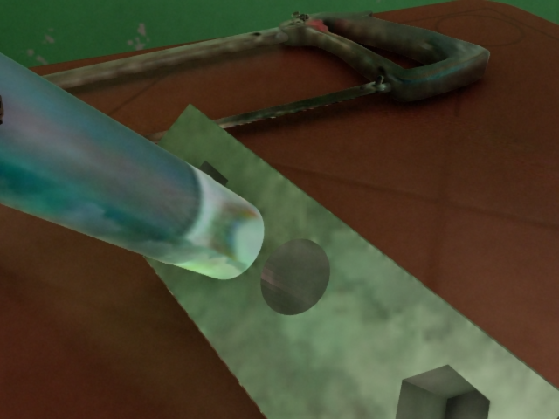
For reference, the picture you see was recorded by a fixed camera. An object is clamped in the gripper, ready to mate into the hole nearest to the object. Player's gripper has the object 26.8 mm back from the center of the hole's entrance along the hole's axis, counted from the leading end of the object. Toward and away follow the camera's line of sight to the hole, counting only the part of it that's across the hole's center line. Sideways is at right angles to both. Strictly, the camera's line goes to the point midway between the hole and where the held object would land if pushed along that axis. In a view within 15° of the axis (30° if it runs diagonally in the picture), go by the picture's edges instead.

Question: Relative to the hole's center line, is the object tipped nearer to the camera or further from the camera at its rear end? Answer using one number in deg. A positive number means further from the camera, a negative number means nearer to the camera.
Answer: 1
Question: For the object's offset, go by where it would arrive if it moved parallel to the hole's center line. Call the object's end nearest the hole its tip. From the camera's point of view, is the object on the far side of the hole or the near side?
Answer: The far side
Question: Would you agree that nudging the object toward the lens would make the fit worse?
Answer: No
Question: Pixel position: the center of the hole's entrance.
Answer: (294, 275)
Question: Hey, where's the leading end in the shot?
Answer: (232, 240)
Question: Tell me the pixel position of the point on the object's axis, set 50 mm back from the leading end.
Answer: (46, 152)
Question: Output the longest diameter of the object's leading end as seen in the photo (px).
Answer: 82 px
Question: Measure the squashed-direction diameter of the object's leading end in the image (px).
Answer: 60 px
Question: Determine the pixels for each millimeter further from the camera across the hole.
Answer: 3.0
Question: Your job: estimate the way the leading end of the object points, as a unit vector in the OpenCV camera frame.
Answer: [0.56, 0.34, 0.76]
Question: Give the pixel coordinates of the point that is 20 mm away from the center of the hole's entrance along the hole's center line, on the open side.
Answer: (254, 252)
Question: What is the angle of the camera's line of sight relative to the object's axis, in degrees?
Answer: 43°
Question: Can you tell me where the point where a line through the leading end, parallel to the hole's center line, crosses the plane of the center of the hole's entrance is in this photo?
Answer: (287, 273)
